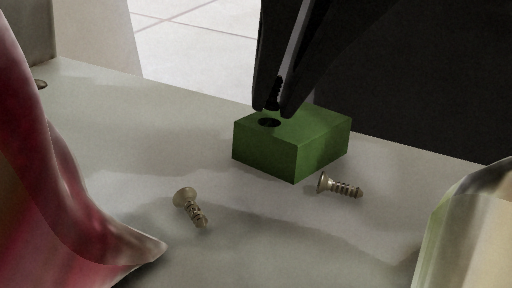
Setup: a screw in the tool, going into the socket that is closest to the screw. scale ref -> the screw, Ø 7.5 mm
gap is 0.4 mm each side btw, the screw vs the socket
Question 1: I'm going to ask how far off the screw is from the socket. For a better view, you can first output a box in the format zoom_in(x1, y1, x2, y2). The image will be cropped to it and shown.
zoom_in(220, 40, 320, 140)
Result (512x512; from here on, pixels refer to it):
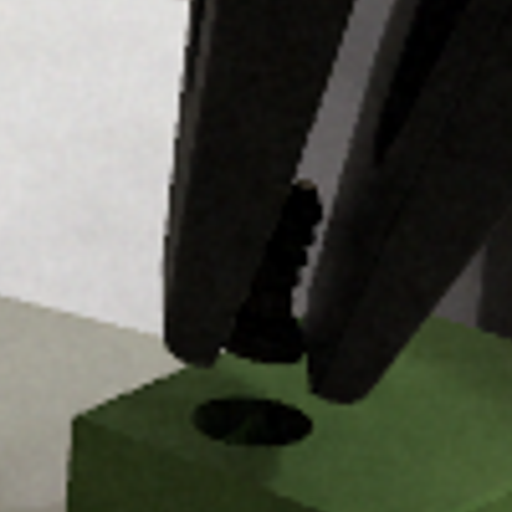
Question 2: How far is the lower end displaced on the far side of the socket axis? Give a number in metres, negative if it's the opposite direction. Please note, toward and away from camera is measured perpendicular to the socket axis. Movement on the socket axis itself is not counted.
+0.0002
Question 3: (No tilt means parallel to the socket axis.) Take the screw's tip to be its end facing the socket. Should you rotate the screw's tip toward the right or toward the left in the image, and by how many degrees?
Toward the right, 13.2°
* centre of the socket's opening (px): [251, 421]
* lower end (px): [250, 339]
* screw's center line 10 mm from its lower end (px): [297, 210]
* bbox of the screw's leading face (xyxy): [197, 309, 304, 369]
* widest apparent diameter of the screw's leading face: 112 px
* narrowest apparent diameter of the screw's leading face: 48 px
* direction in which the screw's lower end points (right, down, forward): [-0.30, 0.83, 0.48]
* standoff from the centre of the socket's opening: 0.0060 m
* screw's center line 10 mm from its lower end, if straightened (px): [263, 200]
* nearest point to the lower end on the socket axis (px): [259, 341]
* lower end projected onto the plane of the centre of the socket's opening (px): [243, 419]
